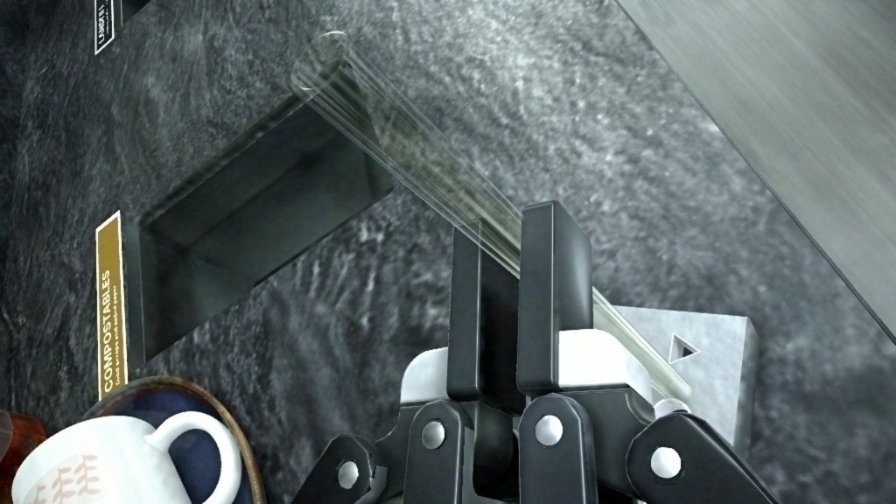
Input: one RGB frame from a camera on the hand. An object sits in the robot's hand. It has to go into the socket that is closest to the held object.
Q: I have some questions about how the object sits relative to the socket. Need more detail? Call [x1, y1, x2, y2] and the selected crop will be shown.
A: [610, 330, 730, 450]
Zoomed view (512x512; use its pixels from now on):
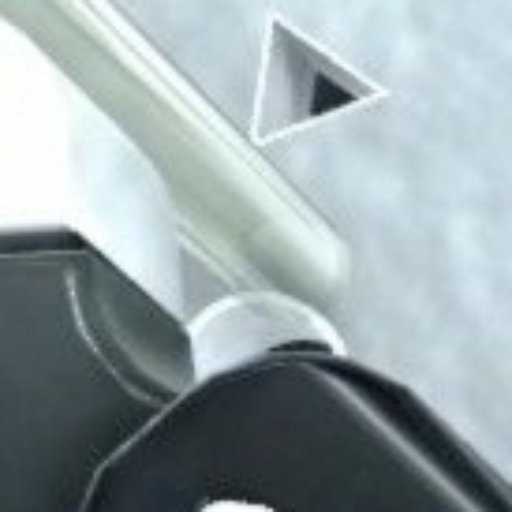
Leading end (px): (288, 264)
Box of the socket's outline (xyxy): [183, 301, 339, 456]
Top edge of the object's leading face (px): (279, 205)
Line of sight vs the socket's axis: 16 deg
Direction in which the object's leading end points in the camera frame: [0.50, 0.38, 0.78]
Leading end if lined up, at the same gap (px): (233, 357)
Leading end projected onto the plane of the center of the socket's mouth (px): (313, 287)
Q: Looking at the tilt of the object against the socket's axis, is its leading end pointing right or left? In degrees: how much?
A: 0 deg
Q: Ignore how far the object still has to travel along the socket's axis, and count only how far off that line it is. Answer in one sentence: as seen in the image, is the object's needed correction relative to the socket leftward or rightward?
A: Its needed correction is leftward.
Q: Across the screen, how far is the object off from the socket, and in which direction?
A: 5.8 mm to the right
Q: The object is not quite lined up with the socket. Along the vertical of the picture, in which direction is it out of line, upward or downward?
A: Upward
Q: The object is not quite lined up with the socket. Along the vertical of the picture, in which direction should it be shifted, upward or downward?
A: Downward
